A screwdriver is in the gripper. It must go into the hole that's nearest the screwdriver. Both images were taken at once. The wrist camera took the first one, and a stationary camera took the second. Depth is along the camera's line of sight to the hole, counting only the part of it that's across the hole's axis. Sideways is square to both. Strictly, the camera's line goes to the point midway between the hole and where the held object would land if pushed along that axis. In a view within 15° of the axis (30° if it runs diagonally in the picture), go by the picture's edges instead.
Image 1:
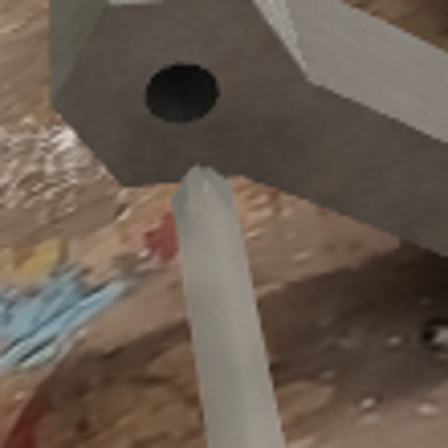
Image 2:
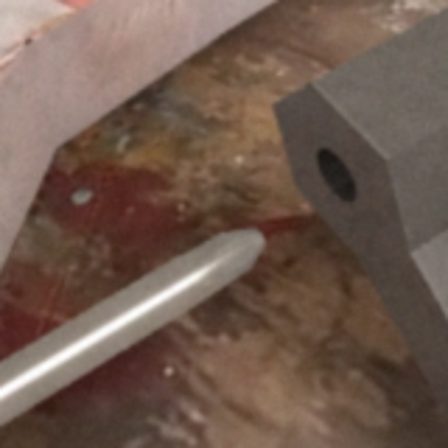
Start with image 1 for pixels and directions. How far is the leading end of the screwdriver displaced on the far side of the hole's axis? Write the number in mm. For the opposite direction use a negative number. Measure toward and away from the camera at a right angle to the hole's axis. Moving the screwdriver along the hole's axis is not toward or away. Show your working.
Image 1: leading end at (198, 173), hole at (181, 93)
Image 2: leading end at (261, 235), hole at (336, 175)
Let g be the gap along the axis, d the offset away from image 1's camera, and s the offset to the right in image 1
s ≈ 0.3 mm
In image 1 it looks 8.3 mm out along the axis: 0.51 g + 0.86 d = 8.3
In image 2 it looks 11.7 mm out along the axis: 0.91 g + 0.37 d - 0.21 s = 11.7
Solving: g = 11.9 mm, d = 2.6 mm
Answer: +2.6

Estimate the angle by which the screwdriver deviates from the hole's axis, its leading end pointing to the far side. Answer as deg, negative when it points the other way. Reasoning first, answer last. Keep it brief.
If it were straight, the screwdriver would be seen about 34° from end-on
It's seen about 34° from end-on
Its back end leans 34 - 34 = 0°
Answer: 0

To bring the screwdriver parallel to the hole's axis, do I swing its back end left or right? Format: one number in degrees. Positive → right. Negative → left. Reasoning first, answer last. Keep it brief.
Leading end at (198, 173)
30 mm back along its center line: (232, 371)
If it were straight, that would be at (233, 367)
The difference has a component of 1.4 px left
At about 12.11 px/mm, that's 1.4 / 12.11 = 0.1 mm
Its back end leans asin(0.1 / 30) = 0° that way
Answer: 0

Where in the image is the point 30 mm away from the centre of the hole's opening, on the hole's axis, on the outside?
(210, 260)

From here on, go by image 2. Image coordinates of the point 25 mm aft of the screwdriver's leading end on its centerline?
(83, 343)

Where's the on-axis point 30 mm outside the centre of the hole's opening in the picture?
(132, 297)

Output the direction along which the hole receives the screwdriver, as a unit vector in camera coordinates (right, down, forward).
[0.85, -0.41, 0.32]

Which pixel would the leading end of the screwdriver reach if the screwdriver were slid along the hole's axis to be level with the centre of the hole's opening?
(337, 189)

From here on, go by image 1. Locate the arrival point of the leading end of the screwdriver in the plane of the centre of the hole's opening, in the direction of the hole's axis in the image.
(188, 113)
